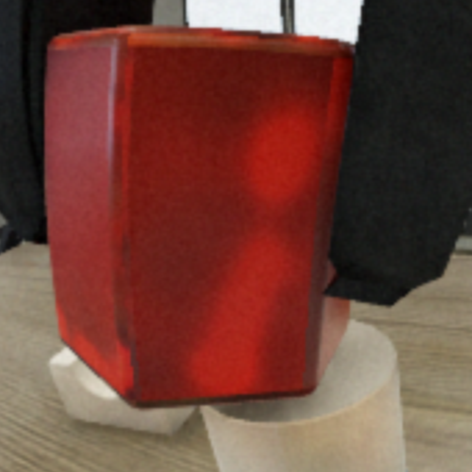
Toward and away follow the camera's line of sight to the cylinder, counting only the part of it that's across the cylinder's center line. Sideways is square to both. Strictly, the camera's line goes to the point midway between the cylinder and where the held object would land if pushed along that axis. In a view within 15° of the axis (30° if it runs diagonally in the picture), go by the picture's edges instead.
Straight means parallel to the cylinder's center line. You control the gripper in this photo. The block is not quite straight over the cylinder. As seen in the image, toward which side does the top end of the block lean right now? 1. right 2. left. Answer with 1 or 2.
1

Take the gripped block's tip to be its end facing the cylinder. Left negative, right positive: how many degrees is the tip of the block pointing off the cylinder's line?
-11.1°

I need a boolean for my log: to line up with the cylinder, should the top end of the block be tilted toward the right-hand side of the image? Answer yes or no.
no

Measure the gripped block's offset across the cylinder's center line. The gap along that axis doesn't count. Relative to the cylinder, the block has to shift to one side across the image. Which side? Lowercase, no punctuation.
right

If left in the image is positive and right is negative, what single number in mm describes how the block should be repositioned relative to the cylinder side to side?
-11 mm
